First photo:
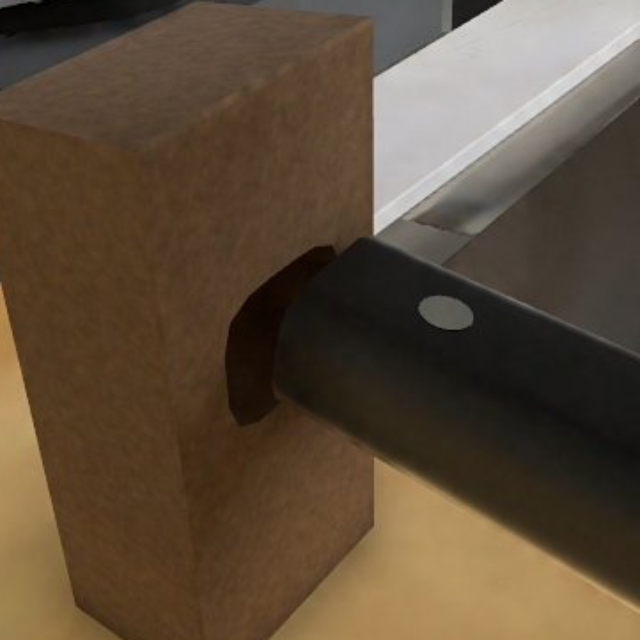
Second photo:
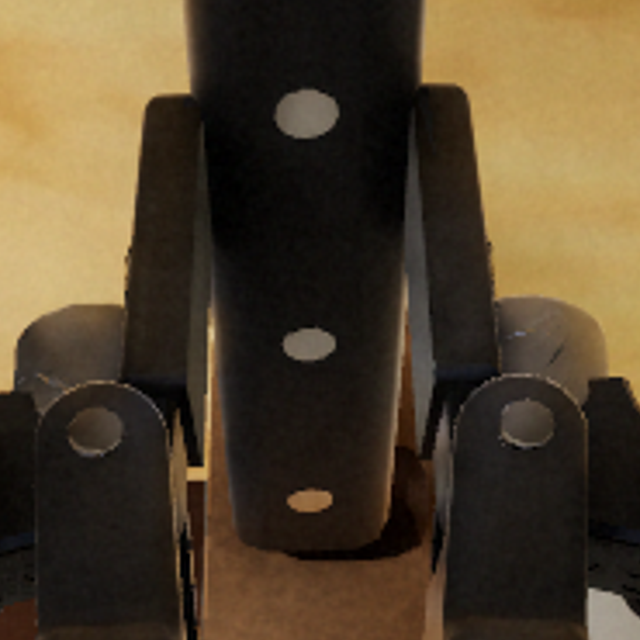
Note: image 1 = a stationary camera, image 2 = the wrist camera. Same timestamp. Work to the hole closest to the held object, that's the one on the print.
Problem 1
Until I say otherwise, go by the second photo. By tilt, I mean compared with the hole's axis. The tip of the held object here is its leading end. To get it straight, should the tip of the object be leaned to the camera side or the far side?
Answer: Lean it 10° to the far side.
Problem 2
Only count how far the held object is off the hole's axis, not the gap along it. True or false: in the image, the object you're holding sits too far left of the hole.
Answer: True
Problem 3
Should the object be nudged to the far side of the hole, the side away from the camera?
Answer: Yes
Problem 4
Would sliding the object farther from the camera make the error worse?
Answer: No
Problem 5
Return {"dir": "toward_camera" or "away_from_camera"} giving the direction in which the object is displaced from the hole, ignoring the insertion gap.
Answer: {"dir": "toward_camera"}
